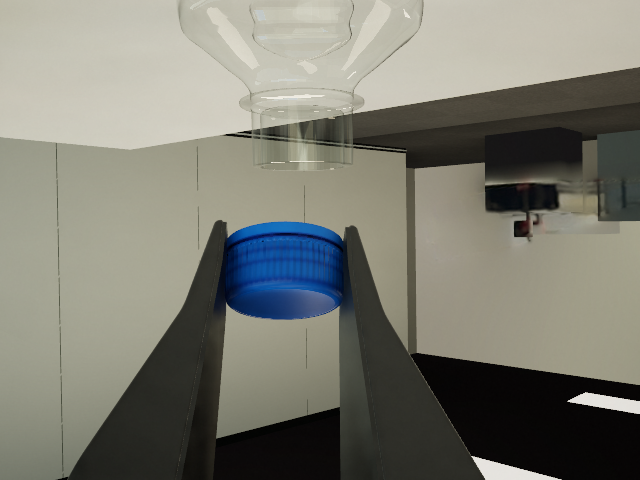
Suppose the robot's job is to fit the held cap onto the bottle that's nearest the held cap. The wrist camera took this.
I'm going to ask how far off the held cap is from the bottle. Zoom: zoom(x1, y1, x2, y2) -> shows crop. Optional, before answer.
zoom(170, 140, 400, 370)
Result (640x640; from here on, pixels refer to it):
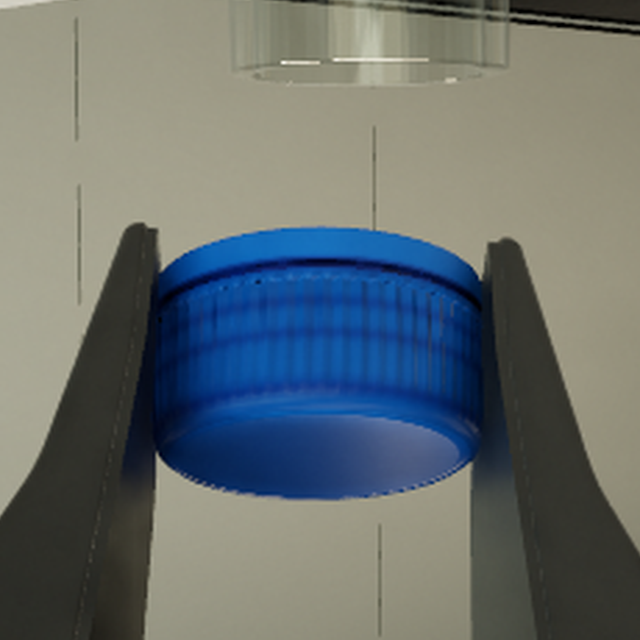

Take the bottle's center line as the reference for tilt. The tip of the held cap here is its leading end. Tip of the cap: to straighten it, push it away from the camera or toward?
Toward

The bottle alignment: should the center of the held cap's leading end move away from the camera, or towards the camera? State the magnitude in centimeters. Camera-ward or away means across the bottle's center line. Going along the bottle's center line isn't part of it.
Hard to tell from this view: somewhere between 1.0 cm towards and 0.2 cm away. I'd look again from closer, or from another side.

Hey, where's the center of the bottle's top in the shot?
(369, 75)

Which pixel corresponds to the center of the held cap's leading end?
(318, 294)

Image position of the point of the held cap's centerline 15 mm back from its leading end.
(319, 442)

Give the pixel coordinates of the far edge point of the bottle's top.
(367, 88)

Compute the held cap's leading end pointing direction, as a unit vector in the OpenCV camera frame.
[-0.03, -0.92, 0.39]

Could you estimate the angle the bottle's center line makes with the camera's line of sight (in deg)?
85°

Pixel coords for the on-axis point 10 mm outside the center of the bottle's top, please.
(371, 180)

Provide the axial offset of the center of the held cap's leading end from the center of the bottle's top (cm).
2.1 cm

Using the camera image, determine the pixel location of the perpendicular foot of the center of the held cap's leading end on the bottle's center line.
(372, 294)

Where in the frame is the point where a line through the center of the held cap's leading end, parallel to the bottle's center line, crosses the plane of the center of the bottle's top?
(315, 79)

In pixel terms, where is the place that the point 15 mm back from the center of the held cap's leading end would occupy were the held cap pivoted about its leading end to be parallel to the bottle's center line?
(320, 449)
